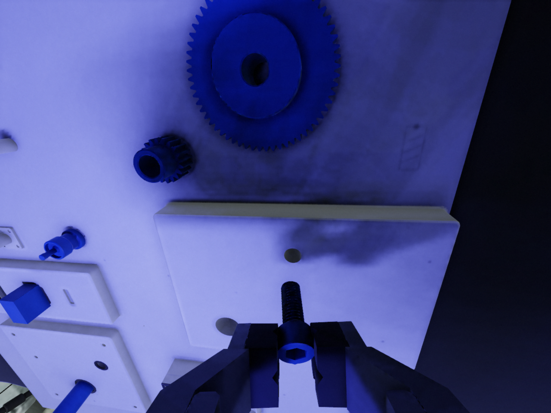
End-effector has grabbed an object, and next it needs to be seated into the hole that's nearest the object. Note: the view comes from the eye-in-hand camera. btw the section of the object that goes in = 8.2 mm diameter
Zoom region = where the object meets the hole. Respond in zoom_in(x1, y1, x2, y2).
zoom_in(220, 210, 370, 360)
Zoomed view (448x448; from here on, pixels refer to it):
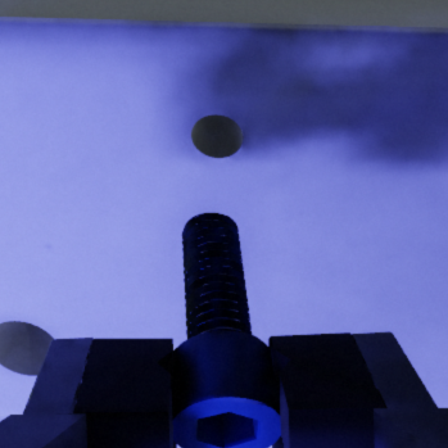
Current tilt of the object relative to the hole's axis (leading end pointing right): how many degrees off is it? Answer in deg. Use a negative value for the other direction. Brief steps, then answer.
Leading end at (209, 229)
20 mm back along its center line: (219, 360)
If it were straight, that would be at (196, 348)
The difference has a component of 25.0 px right
At about 8.33 px/mm, that's 25.0 / 8.33 = 3.0 mm
Its back end leans asin(3.0 / 20) = 9° that way, so its leading end points left
Final answer: -9
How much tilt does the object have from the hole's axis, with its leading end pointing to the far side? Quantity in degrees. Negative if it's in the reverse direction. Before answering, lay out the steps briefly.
Leading end at (209, 229)
20 mm back along its center line: (219, 360)
If it were straight, that would be at (196, 348)
The difference has a component of 10.1 px to the far side
At about 5.72 px/mm, that's 10.1 / 5.72 = 1.8 mm
Its back end leans asin(1.8 / 20) = 5° that way, so its leading end points to the near side
Final answer: -5
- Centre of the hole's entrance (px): (217, 137)
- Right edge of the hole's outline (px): (242, 140)
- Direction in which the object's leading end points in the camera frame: [0.00, -0.50, 0.87]
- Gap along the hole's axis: 22.6 mm
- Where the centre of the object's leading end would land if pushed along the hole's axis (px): (220, 137)
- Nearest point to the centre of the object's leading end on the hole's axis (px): (205, 229)
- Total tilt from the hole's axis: 10 deg
